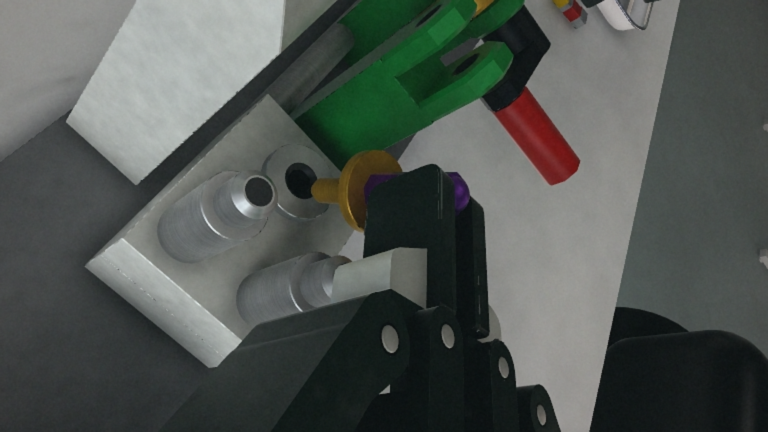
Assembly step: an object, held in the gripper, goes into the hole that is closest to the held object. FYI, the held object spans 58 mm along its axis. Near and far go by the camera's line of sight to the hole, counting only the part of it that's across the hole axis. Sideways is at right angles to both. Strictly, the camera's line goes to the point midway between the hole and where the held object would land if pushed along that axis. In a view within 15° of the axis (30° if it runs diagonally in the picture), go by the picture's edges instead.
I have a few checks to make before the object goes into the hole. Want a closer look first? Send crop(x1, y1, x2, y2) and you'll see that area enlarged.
crop(250, 140, 370, 260)
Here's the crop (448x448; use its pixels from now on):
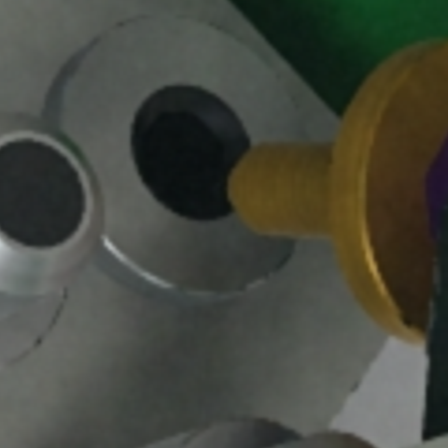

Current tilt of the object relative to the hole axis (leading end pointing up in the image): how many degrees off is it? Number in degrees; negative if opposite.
17

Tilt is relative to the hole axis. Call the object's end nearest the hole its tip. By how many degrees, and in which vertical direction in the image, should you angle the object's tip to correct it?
17° down

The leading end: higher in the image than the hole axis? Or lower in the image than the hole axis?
lower

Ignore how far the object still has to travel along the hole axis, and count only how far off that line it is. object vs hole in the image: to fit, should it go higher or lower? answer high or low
high

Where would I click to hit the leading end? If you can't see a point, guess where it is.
(248, 187)

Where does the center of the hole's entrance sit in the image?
(193, 152)

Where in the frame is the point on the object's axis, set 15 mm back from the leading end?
(365, 191)

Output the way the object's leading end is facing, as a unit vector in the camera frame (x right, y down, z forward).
[-0.71, -0.05, 0.70]

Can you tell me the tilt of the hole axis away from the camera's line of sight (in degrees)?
36

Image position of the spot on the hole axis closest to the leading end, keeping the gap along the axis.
(239, 127)

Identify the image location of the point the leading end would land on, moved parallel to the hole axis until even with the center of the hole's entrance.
(203, 210)
